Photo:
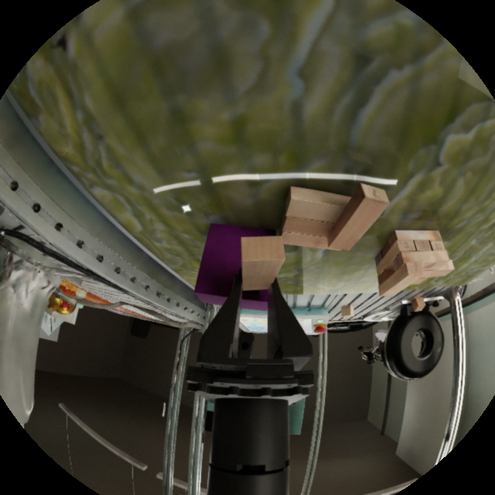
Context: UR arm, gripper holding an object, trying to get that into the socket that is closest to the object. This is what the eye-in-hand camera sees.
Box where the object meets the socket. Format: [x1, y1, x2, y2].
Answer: [190, 200, 300, 310]
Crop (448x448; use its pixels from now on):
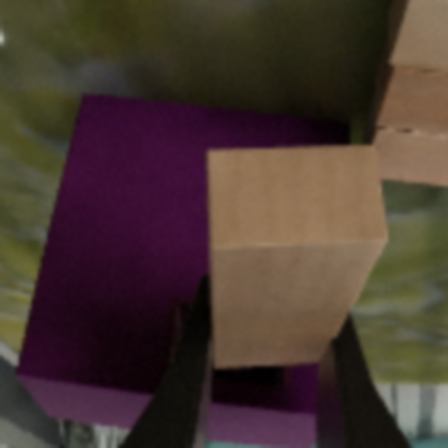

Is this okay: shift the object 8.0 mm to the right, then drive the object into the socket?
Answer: No. That move goes the wrong way. Swing the object's rear end 4° further from the camera, pivoting on its leading end. Turn it 10° clockwise, as seen from its rear end. Shift the object 8.0 mm to the left. Then slide it straight in.

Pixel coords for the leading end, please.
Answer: (266, 333)

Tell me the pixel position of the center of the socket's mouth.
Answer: (229, 344)

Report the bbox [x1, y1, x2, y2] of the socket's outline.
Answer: [168, 302, 289, 386]

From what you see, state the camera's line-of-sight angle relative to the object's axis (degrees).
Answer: 15°

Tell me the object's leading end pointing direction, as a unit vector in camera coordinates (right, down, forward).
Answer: [-0.02, 0.42, 0.91]

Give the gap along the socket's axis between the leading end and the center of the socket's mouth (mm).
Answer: 12.9 mm

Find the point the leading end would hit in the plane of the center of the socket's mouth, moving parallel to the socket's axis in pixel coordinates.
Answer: (262, 351)

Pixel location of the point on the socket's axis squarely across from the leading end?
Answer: (231, 326)
